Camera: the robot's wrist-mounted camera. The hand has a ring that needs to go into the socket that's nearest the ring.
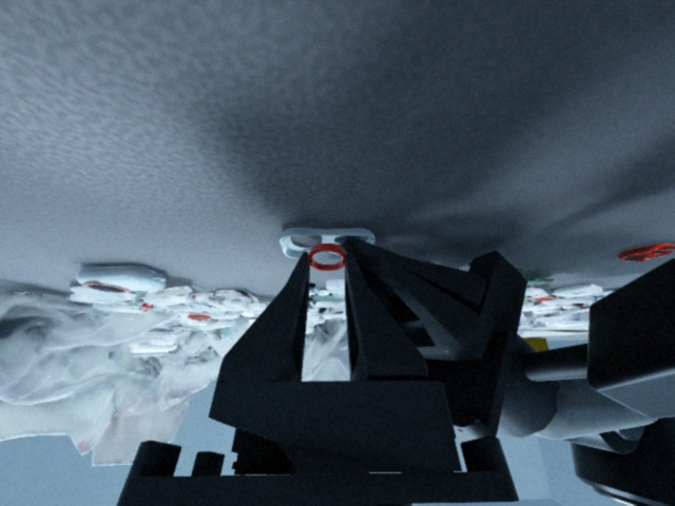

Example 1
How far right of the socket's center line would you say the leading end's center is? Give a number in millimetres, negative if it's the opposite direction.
-0.1

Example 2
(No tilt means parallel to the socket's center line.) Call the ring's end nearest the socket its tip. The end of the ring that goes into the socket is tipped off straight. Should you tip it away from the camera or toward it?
toward

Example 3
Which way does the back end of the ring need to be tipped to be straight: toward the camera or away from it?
The back end needs to be tipped away from the camera.
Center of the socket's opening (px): [327, 247]
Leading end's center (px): [327, 255]
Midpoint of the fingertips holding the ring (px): [327, 258]
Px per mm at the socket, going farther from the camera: 0.6
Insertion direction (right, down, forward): [-0.01, -0.93, 0.36]
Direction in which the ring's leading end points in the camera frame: [-0.01, -0.88, 0.47]
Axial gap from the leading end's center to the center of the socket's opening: 5.5 mm
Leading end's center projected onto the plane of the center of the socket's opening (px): [327, 246]
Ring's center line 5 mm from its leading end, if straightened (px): [327, 263]
